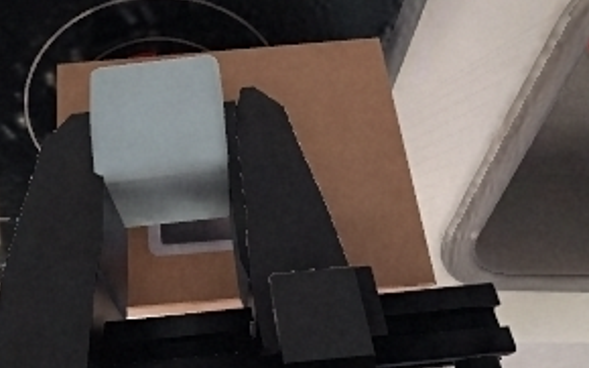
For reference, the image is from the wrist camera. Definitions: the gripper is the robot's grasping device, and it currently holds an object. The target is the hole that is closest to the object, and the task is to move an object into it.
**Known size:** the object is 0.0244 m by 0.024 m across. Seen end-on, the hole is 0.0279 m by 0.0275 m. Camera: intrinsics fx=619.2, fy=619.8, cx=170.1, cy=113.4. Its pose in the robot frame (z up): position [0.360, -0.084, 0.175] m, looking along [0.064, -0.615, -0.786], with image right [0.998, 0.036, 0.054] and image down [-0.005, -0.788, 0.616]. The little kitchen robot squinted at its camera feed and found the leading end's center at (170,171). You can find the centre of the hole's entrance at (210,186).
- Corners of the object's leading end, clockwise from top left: (112,128), (220,116), (234,218), (115,230)
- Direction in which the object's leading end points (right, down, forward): [0.10, 0.51, 0.86]
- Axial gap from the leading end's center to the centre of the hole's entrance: 27.2 mm
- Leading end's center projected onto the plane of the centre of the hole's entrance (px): (174,203)
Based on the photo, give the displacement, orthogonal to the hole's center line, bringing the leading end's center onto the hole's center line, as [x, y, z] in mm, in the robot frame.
[9.2, 2.7, -3.1]
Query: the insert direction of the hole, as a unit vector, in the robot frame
[0.10, -0.87, -0.49]
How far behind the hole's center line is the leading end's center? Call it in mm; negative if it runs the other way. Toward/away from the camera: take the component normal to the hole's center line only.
-4.2
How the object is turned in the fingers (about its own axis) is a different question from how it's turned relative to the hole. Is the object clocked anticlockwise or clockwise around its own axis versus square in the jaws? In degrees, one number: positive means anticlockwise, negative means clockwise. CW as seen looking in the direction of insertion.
-0.4
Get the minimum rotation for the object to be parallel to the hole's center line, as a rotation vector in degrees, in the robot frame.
[8, 2, -3]
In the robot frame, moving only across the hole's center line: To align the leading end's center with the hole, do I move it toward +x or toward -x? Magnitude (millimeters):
+x, 9.2 mm
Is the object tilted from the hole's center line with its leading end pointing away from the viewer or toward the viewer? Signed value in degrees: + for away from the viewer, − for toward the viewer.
-7.9
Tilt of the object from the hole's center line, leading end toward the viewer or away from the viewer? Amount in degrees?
Toward, 7.9 deg
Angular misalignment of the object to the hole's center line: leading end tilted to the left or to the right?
Right
